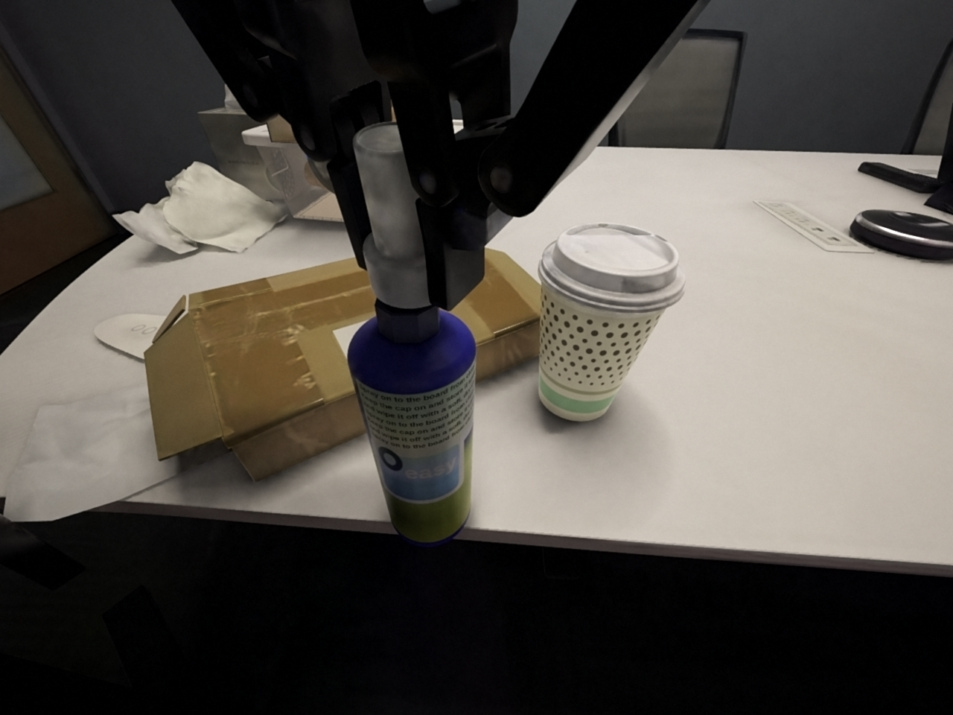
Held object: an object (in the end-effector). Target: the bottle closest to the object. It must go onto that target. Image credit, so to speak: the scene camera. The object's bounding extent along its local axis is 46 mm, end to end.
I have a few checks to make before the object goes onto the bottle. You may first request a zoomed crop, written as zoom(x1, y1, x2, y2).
zoom(210, 20, 540, 350)
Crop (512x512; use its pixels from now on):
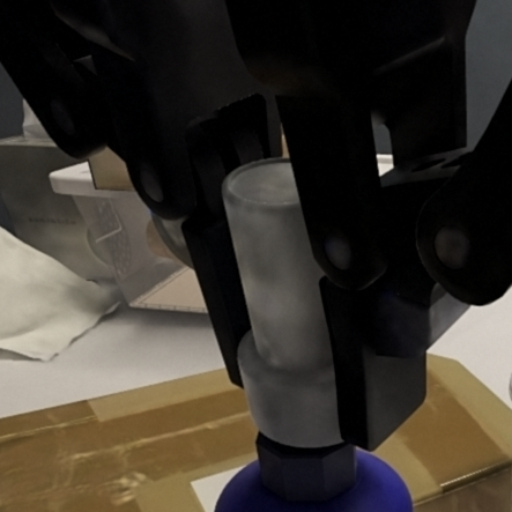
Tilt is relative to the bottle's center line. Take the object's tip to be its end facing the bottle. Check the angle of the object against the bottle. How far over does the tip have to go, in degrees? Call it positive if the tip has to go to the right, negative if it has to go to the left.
-3°
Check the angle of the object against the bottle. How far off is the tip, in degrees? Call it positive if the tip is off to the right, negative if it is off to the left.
+3°
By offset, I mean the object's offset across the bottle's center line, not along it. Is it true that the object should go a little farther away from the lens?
Yes
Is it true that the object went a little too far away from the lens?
No
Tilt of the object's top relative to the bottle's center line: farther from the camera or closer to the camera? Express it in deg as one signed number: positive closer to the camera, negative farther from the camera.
11
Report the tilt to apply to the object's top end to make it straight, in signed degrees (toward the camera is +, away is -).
-11°
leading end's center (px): (316, 402)
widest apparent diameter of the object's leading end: 131 px
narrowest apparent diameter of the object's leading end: 86 px
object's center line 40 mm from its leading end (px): (286, 216)
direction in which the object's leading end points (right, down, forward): [-0.01, 0.61, 0.79]
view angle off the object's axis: 50 deg
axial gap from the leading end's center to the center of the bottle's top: 7.6 mm
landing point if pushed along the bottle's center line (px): (319, 432)
